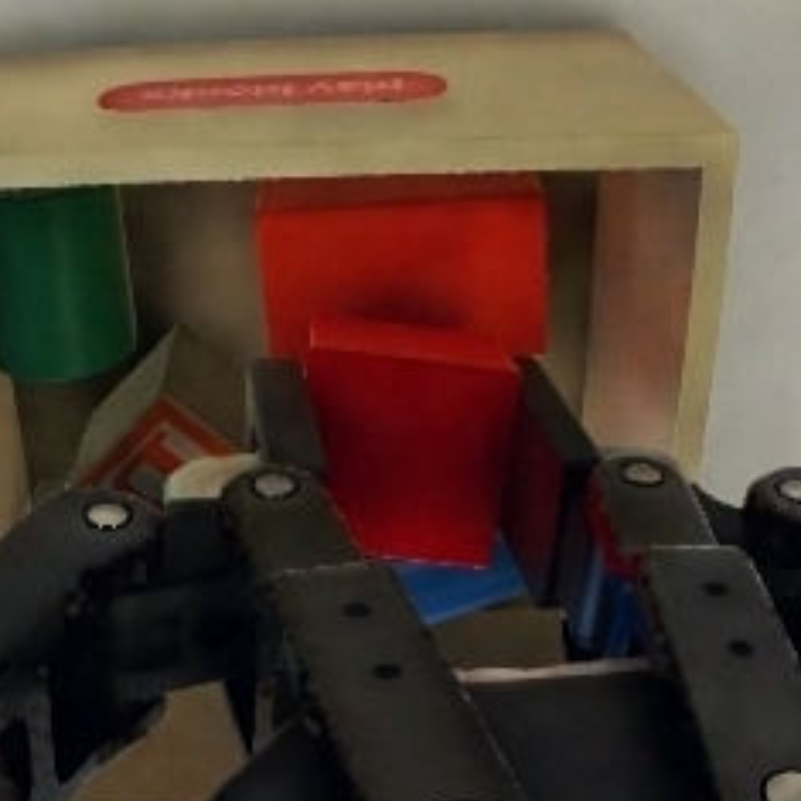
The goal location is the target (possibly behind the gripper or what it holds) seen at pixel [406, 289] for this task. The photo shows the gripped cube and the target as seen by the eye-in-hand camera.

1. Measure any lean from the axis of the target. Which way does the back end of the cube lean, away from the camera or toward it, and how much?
Toward the camera, 16 degrees.
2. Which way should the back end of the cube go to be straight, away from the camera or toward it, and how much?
Away from the camera, 16 degrees.
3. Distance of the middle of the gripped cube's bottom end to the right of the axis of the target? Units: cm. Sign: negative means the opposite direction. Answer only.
-0.4
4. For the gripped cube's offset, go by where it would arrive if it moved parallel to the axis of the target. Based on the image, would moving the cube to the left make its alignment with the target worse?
Yes
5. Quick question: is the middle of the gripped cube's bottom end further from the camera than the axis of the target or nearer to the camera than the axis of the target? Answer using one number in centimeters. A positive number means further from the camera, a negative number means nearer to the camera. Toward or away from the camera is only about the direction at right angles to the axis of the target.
+1.7
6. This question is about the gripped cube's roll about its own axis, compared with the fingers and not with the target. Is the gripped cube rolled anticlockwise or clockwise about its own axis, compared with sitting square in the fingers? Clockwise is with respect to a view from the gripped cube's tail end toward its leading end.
Clockwise
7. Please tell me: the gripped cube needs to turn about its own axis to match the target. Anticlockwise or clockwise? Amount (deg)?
Anticlockwise, 12°
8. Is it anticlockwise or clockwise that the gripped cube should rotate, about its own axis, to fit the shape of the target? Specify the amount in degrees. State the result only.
Anticlockwise, 12°
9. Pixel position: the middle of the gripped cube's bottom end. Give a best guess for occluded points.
(394, 411)
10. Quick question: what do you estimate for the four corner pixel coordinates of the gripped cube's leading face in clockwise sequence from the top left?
(314, 312), (497, 335), (469, 506), (292, 484)
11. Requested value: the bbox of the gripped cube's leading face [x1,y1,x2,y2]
[292, 312, 497, 506]
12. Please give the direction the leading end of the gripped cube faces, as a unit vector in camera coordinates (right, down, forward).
[0.12, -0.12, 0.98]
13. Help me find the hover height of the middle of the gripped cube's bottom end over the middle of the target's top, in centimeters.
1.0 cm
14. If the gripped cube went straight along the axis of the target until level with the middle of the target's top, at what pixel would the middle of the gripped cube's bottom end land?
(391, 381)
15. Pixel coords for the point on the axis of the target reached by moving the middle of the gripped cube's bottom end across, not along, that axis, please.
(410, 316)
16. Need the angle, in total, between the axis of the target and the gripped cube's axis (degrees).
16°
